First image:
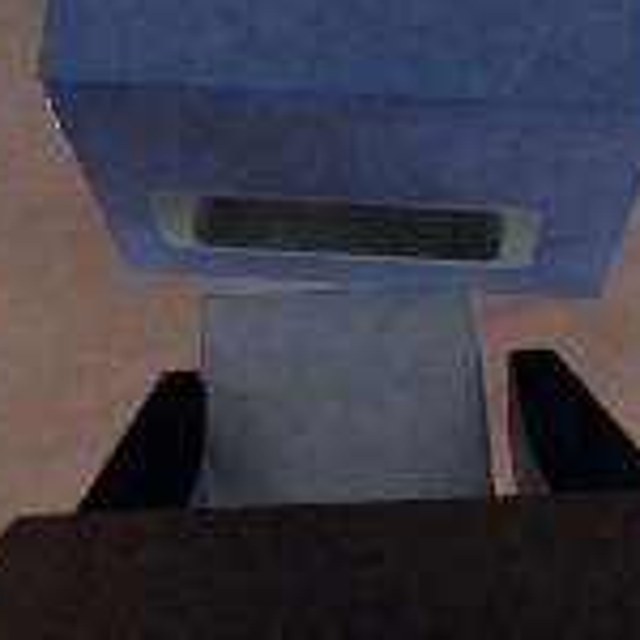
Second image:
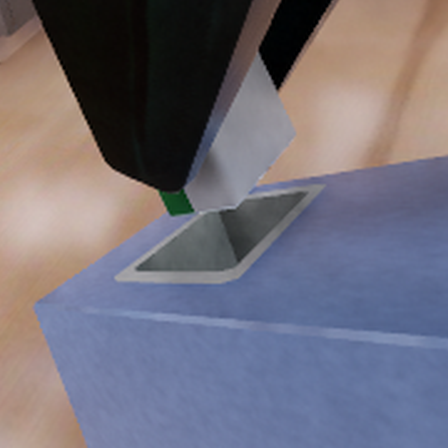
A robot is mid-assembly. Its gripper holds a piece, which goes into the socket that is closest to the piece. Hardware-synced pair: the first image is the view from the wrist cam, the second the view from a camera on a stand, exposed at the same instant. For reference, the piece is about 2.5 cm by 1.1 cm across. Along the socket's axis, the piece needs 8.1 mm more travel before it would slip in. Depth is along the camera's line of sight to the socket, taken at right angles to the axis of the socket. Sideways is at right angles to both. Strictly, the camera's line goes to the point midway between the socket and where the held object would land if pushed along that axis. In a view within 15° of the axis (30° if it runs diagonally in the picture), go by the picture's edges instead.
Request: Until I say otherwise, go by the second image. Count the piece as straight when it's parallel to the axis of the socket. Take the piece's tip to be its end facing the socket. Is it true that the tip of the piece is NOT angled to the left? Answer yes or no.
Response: yes
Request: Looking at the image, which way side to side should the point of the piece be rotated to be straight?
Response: Left
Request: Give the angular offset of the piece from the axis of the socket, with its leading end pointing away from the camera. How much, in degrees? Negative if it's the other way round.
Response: 5
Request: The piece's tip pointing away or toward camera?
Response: away
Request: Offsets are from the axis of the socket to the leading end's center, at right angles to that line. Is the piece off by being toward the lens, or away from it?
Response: Toward the lens, 2 mm.
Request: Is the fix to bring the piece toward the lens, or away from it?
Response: Away from the lens, 2 mm.
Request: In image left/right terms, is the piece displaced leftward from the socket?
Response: No
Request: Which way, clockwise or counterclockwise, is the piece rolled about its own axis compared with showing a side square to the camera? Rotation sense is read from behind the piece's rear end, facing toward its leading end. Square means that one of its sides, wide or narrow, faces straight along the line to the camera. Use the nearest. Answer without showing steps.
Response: Clockwise
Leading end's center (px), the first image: (336, 298)
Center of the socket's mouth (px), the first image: (343, 229)
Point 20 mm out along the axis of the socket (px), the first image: (332, 439)
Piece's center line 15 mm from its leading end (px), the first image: (346, 464)
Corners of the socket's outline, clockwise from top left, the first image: (179, 194), (508, 212), (498, 262), (195, 245)
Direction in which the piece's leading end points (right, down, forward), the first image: [-0.03, -0.91, 0.41]
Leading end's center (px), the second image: (237, 177)
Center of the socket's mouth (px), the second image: (223, 229)
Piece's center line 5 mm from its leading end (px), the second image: (223, 147)
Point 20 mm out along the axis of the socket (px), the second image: (180, 114)
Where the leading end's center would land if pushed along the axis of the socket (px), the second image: (256, 226)
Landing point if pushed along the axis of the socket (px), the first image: (341, 213)
